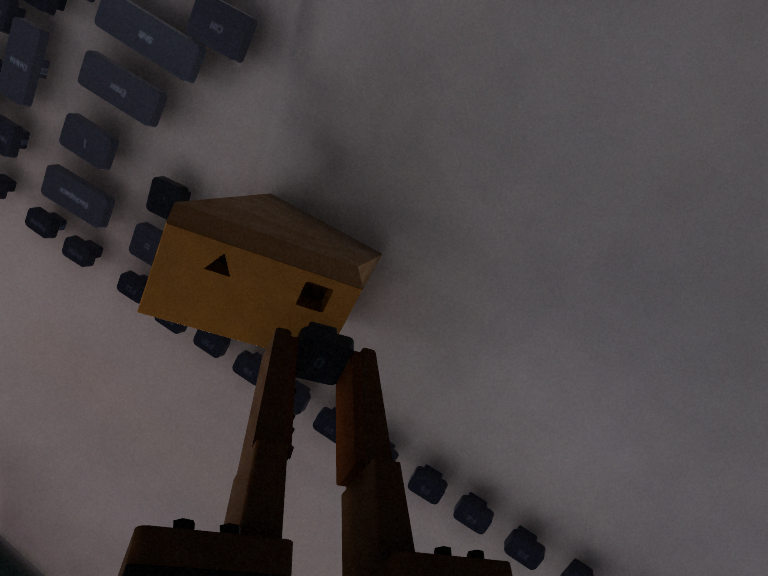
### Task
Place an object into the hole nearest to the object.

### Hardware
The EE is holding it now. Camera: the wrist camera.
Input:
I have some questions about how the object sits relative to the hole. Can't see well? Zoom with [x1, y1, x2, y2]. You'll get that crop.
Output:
[250, 260, 390, 400]
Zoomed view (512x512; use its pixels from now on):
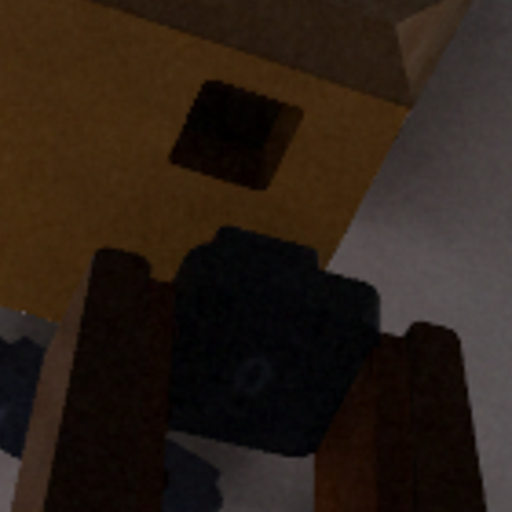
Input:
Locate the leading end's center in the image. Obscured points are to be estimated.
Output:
(251, 275)
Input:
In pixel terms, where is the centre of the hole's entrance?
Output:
(236, 136)
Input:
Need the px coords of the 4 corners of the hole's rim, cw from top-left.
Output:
(206, 76), (307, 109), (265, 193), (165, 162)
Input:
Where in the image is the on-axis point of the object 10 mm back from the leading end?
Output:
(257, 360)
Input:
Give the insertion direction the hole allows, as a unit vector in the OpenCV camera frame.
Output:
[-0.15, -0.52, 0.84]
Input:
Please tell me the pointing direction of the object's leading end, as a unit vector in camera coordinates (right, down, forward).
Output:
[-0.14, -0.58, 0.80]
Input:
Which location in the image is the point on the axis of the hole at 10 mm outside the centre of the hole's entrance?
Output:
(241, 199)
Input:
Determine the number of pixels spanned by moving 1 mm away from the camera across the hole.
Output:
9.5
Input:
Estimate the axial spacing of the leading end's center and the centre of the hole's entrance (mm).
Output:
20 mm
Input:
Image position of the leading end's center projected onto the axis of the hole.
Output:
(247, 271)
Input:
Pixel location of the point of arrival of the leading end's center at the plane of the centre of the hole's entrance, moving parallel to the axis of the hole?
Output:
(239, 140)
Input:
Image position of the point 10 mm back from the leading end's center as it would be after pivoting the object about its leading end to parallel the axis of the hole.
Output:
(257, 353)
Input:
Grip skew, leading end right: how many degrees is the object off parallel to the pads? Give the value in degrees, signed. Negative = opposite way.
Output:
0
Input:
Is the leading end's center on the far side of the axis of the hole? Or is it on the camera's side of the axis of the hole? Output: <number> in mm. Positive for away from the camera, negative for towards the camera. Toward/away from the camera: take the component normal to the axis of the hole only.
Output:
1
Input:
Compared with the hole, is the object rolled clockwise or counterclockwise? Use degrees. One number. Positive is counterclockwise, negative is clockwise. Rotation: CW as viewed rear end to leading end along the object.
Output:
1
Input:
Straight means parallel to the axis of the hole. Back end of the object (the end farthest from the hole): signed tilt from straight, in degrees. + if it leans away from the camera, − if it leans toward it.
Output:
4°
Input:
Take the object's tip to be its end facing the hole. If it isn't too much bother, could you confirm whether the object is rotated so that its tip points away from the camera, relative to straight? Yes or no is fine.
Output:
No
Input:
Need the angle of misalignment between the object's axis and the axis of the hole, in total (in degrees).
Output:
4°
